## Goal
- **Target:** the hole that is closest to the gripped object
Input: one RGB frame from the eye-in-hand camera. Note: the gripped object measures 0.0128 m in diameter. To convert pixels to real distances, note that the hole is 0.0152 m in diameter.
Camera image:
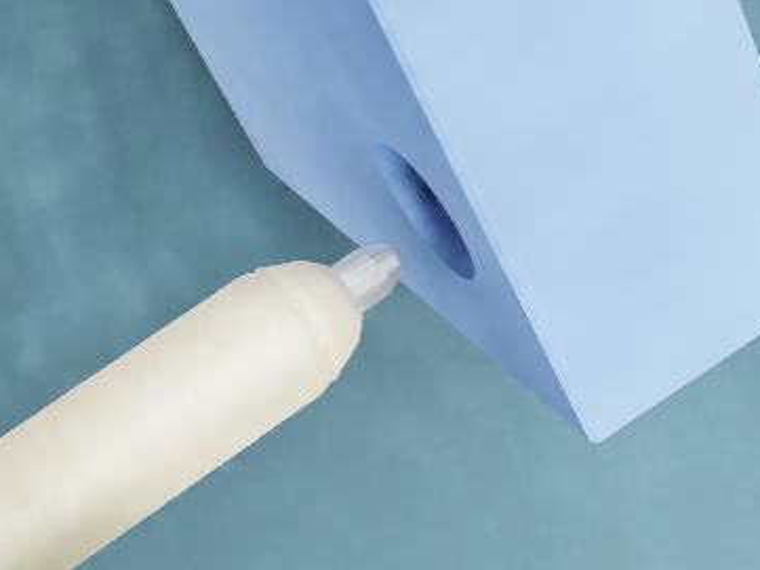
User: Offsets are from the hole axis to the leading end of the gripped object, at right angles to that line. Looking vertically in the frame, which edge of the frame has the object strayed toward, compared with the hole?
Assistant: The bottom edge
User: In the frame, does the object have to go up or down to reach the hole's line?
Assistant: It has to go up in the frame.
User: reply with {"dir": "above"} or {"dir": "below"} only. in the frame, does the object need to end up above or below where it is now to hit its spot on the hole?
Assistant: {"dir": "above"}
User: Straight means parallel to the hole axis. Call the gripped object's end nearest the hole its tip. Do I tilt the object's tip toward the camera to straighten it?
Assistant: Yes.
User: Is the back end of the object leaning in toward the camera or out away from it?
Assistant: toward
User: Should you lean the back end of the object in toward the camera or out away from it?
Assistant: away
